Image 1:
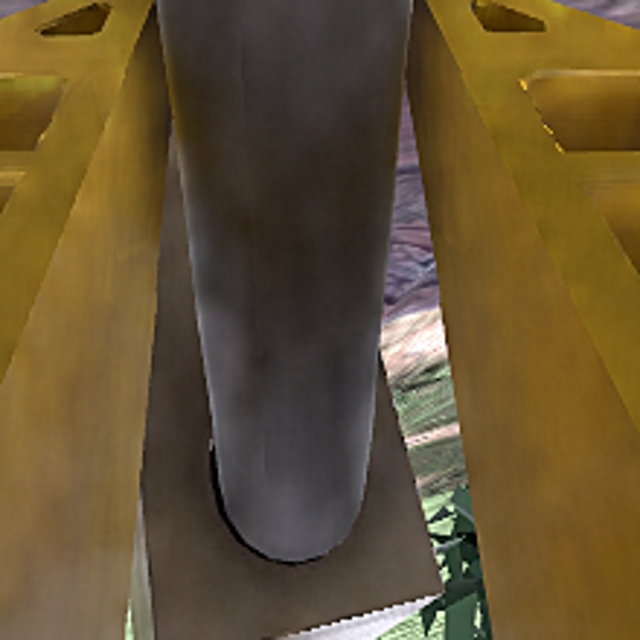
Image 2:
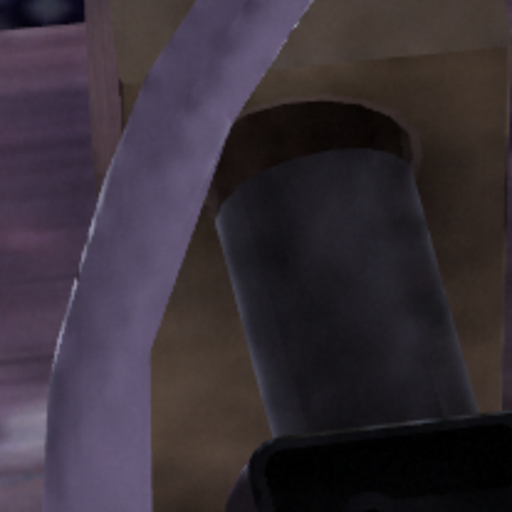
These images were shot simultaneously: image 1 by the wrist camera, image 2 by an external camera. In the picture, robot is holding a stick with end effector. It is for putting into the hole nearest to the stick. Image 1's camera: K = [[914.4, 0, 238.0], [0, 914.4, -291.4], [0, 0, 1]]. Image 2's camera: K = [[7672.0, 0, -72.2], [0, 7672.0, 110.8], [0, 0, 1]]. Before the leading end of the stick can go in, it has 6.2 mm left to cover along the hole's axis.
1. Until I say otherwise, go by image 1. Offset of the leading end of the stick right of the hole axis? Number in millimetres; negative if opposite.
-0.2
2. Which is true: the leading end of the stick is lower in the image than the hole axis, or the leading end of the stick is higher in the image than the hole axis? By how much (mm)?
Lower, 1.6 mm
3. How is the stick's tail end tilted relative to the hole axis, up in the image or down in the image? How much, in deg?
Up, 5.9°
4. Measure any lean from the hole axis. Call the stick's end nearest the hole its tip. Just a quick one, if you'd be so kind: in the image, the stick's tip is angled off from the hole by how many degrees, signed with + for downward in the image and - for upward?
+5.9°
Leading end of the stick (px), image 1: (291, 465)
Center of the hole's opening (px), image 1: (286, 462)
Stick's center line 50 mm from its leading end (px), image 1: (289, 313)
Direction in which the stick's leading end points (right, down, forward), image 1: [0.04, 0.84, 0.54]
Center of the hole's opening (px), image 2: (303, 165)
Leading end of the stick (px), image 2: (314, 201)
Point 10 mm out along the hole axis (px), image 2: (314, 236)
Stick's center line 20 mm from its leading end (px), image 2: (358, 354)
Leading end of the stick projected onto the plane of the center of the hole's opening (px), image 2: (308, 157)
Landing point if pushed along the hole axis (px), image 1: (285, 475)
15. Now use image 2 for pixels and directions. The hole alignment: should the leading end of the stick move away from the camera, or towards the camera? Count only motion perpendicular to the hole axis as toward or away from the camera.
Away
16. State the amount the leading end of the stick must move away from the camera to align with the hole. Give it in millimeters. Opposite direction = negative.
+1.5
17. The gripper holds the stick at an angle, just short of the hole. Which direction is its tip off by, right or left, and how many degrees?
Left, 6.9 degrees
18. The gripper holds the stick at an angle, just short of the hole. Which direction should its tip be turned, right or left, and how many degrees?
Right, 6.9 degrees
